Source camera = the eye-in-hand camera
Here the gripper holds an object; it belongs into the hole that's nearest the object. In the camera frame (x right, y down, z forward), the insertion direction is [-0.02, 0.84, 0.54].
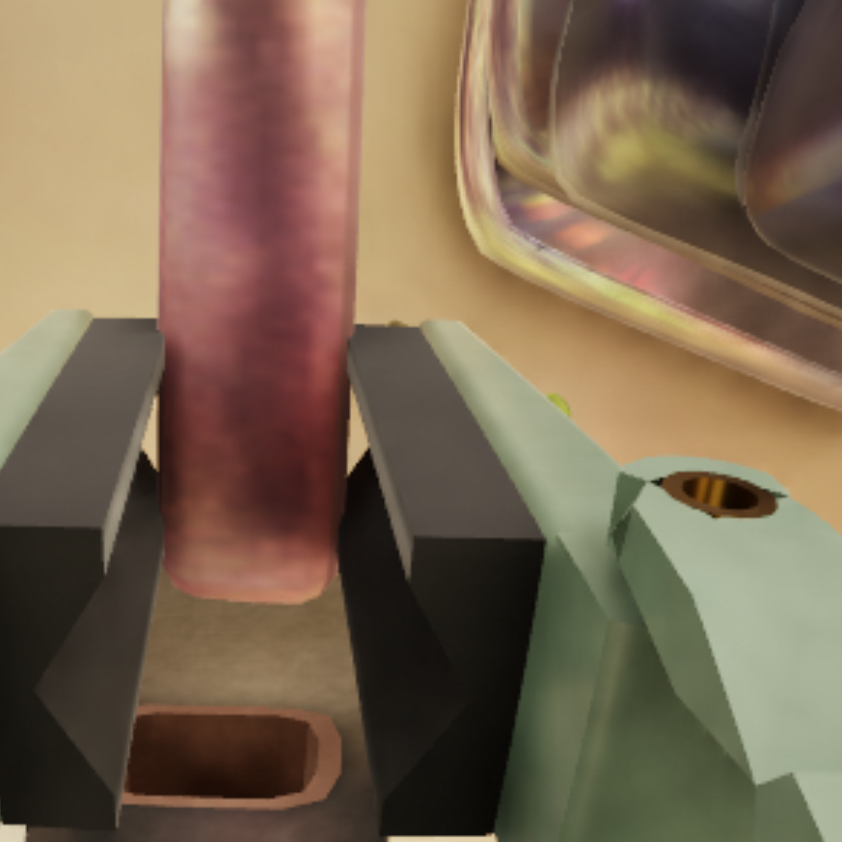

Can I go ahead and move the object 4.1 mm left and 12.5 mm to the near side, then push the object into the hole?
Not yet. Swing the object's rear end 13.6° to the near side, pivoting on its leading end. Then make that move, and slide it straight in.
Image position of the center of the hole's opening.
[210, 754]
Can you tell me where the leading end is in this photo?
[254, 597]
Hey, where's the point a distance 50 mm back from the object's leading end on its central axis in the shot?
[263, 88]
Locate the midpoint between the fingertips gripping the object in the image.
[253, 429]
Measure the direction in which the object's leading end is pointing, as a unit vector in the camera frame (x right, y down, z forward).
[-0.01, 0.95, 0.32]
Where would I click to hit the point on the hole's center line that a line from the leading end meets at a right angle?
[210, 676]
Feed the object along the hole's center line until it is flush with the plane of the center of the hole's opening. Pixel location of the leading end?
[251, 672]
